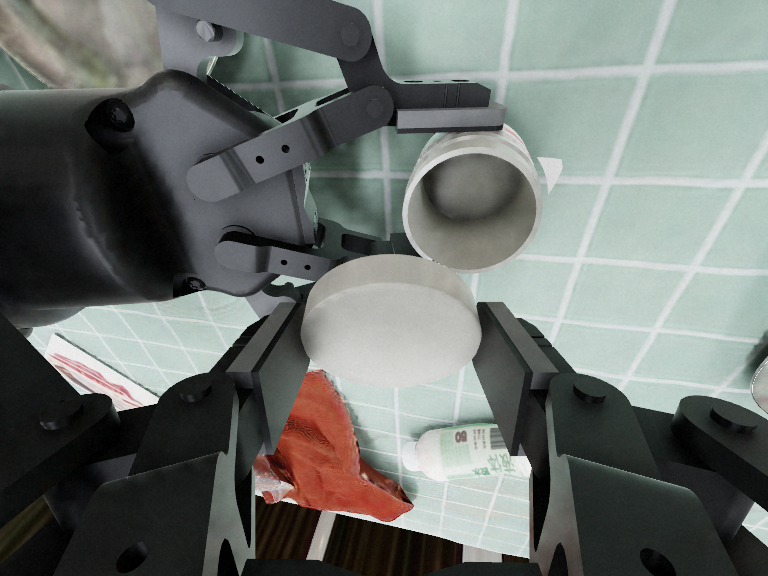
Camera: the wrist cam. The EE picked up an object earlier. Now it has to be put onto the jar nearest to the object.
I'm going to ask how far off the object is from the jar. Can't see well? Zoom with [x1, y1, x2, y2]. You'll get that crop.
[210, 80, 640, 510]
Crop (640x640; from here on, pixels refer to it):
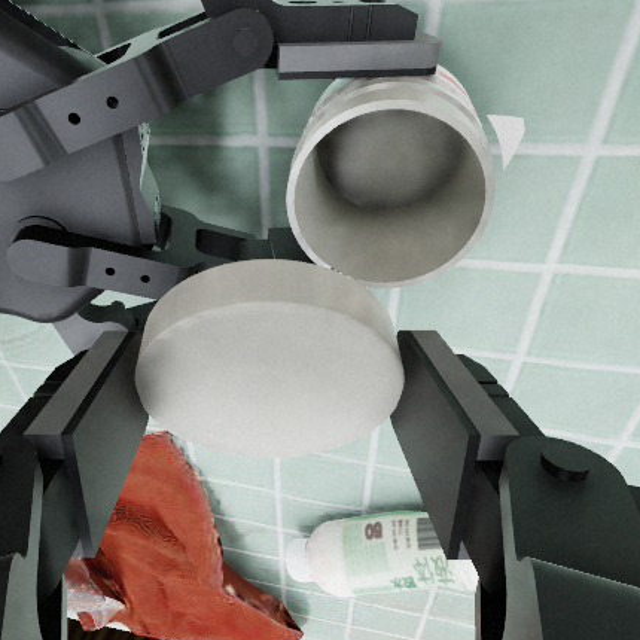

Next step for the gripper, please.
Tilt the object's back end 12.4° to the left and 8.8° nearer to the camera, pivoting on its leading end. Move the object 18.8 mm to the right and 23.8 mm nearer to the camera. Then guide it straight on.

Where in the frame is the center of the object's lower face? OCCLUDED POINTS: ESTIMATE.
(268, 352)

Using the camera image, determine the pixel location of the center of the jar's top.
(385, 205)

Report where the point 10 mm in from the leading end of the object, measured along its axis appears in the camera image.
(268, 391)

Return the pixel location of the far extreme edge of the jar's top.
(363, 287)

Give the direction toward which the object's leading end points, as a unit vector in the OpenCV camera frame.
[0.01, -0.73, 0.69]

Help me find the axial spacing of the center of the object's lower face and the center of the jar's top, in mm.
30.5 mm

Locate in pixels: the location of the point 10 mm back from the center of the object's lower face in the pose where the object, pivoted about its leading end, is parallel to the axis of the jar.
(258, 385)

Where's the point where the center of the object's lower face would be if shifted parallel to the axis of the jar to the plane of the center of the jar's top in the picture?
(292, 276)
